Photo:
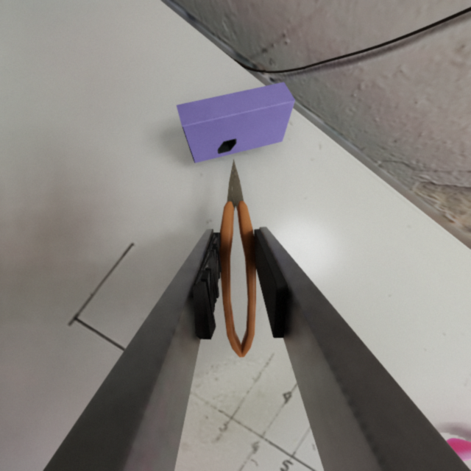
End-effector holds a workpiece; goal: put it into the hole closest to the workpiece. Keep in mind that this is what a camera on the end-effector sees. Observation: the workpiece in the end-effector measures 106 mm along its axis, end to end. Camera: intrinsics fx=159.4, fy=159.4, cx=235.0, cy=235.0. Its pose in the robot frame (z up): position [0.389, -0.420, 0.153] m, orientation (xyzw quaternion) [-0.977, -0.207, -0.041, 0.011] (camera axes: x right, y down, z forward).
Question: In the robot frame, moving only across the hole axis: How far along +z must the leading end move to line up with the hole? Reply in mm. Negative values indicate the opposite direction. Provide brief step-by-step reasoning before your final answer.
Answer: Move right ≈ -0.9 mm, along [0.69, 0.68, 0.23]
Move to the far side ≈ 1.3 mm, along [0.39, -0.09, -0.92]
z: -0.9 × 0.23 + 1.3 × -0.92 = -1.4 mm
Final answer: -1.4
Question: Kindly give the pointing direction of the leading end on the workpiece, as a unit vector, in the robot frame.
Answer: [-0.43, 0.89, -0.12]
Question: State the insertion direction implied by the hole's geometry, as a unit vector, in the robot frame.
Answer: [-0.61, 0.72, -0.32]
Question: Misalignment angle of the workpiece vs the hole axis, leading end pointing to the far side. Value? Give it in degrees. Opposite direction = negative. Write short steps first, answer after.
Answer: If it were straight, the workpiece would be seen about 48° from end-on
It's seen about 57° from end-on
Its tail end leans 57 - 48 = 9° to the far side, so its leading end points to the near side
Final answer: -9
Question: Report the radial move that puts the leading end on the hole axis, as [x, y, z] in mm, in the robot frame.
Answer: [-0.1, -0.8, -1.4]
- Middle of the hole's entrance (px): (226, 146)
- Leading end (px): (233, 159)
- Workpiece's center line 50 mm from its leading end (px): (237, 243)
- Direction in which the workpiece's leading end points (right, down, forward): [-0.04, -0.99, 0.12]
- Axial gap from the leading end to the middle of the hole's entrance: 12.5 mm
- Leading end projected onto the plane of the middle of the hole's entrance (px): (227, 144)
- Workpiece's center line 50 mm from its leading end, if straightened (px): (262, 236)
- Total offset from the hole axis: 1.6 mm
